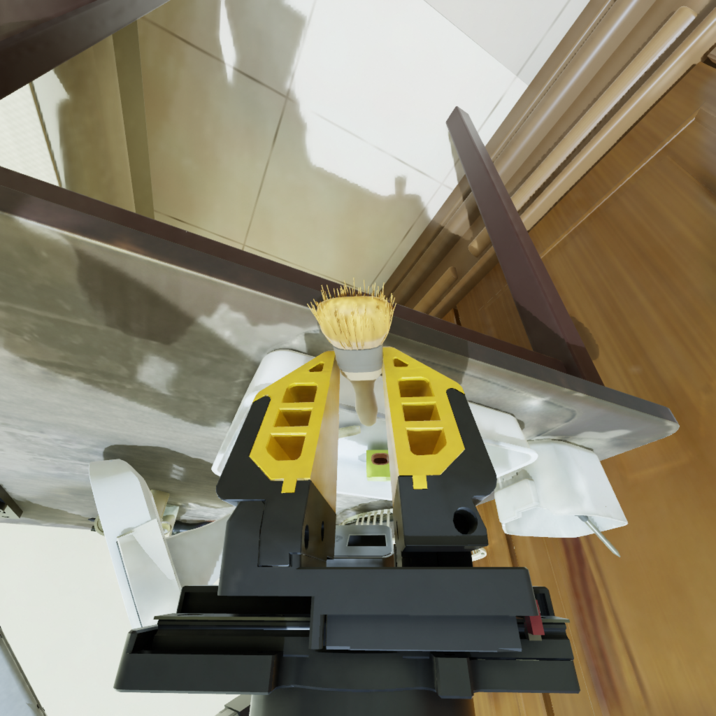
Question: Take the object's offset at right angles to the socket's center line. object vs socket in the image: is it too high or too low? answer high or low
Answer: high
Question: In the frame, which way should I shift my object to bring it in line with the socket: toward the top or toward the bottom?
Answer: bottom
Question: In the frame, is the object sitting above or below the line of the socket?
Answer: Above
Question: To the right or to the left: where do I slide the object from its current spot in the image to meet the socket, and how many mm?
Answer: To the right, 8.4 mm
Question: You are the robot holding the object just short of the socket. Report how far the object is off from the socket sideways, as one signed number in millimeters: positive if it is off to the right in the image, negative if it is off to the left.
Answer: -8.4 mm
